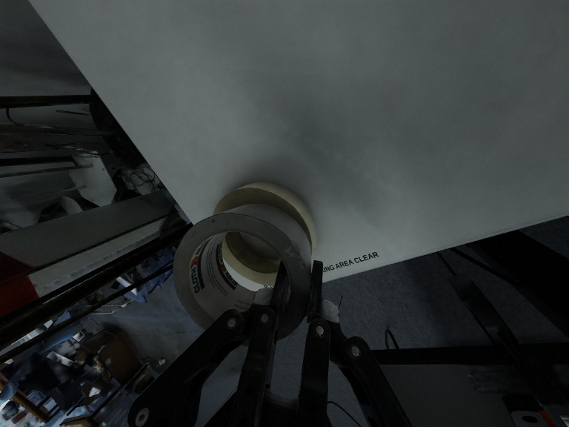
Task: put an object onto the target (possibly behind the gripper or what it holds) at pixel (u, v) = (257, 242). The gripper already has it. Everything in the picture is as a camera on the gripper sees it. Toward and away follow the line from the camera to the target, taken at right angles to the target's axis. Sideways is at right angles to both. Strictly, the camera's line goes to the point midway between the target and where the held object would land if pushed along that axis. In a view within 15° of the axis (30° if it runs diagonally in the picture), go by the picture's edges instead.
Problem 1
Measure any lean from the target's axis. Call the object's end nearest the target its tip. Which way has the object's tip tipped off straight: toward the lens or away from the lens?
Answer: Away from the lens, by 15°.

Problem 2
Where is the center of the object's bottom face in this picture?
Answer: [258, 255]

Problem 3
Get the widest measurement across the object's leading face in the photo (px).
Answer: 105 px

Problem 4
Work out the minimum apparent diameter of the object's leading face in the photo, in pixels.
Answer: 95 px

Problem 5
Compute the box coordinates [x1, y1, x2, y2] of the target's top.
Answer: [210, 187, 312, 286]

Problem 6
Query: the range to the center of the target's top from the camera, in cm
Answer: 19.3 cm

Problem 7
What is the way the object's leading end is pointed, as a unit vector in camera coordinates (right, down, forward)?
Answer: [0.16, -0.17, 0.97]

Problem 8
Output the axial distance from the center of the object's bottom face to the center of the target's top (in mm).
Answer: 16.2 mm

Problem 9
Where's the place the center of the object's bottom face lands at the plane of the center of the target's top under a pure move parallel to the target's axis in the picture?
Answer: [265, 247]

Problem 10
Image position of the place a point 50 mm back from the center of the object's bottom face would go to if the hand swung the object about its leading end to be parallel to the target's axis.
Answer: [228, 295]
